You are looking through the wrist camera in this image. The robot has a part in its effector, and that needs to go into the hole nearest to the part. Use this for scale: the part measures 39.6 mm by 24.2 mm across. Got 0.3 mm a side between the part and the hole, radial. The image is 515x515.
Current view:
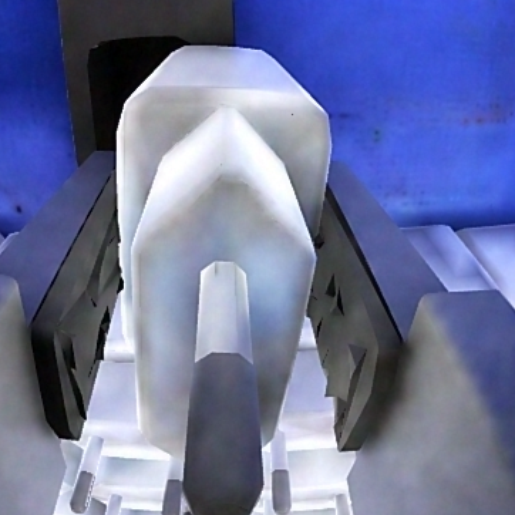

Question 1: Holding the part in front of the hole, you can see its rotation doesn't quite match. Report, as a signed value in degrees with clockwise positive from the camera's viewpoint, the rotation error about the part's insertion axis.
+6 degrees
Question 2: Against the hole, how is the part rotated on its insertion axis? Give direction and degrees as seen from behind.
Clockwise 6°
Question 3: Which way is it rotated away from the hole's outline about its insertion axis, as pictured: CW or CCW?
CW
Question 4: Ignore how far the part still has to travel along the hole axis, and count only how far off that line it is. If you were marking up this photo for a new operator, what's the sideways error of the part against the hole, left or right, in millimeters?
Right, 16.7 mm
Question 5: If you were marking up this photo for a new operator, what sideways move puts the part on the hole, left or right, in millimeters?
Left, 16.7 mm
